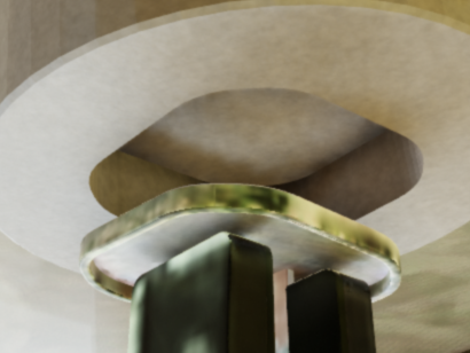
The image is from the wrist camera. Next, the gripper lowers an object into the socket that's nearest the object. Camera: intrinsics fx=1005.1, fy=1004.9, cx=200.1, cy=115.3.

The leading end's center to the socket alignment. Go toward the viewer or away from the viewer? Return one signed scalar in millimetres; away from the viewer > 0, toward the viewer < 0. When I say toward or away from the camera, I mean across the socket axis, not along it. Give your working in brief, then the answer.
Leading end at (241, 254), socket at (258, 180)
Gap along the axis ≈ 8.9 mm
Pushed straight in, it lands at (234, 196)
Its miss has a component of 13.3 px away from the viewer
Scale that way ≈ 3.4 px/mm
Offset = 13.3 / 3.4 = 3.9 mm
Answer: -3.9

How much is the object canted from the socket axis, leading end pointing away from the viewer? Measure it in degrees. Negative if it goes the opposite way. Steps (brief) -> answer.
If it were straight, the object would be seen about 65° from end-on
It's seen about 67° from end-on
Its tail end leans 67 - 65 = 2° away from the viewer, so its leading end points toward the viewer
Answer: -2

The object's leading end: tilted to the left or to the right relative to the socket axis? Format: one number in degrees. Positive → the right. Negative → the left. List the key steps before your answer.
Leading end at (241, 254)
10 mm back along its center line: (241, 324)
If it were straight, that would be at (249, 323)
The difference has a component of 7.4 px to the left
At about 7.61 px/mm, that's 7.4 / 7.61 = 1.0 mm
Its tail end leans asin(1.0 / 10) = 6° that way, so its leading end points to the right
Answer: 6
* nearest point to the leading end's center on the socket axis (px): (266, 238)
